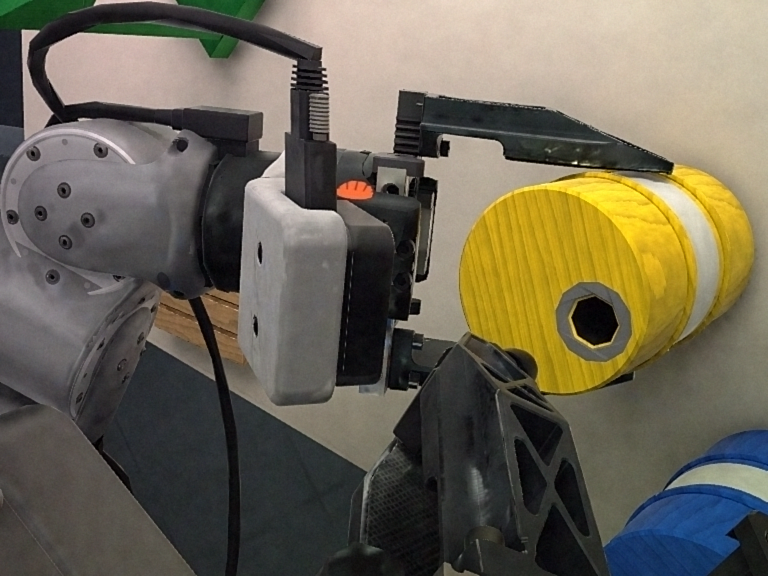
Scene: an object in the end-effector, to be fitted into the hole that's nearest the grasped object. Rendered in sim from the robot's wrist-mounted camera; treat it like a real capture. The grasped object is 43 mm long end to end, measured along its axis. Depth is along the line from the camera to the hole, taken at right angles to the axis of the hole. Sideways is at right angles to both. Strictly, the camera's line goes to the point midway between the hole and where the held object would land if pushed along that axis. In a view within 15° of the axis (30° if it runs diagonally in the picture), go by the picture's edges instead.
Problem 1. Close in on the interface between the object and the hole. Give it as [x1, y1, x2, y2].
[460, 260, 640, 440]
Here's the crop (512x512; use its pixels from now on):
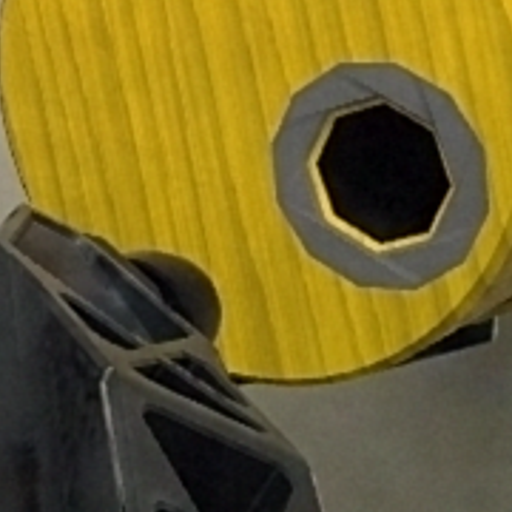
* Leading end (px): (173, 307)
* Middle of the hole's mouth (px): (377, 176)
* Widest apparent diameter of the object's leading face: 120 px
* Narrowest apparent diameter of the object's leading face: 101 px
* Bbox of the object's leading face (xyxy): [121, 249, 227, 364]
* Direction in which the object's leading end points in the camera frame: [0.60, -0.15, 0.78]
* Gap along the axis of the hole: 30 mm
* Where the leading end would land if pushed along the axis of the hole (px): (334, 227)

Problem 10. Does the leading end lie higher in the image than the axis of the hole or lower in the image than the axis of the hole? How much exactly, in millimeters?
3 mm lower

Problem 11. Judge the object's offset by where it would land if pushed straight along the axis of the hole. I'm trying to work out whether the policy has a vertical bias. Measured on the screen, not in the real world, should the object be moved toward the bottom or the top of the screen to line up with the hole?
Top

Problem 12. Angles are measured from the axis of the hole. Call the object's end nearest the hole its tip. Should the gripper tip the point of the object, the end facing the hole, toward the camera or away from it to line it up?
Toward the camera

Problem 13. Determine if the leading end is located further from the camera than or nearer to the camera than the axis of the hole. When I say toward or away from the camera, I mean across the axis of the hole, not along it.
Further
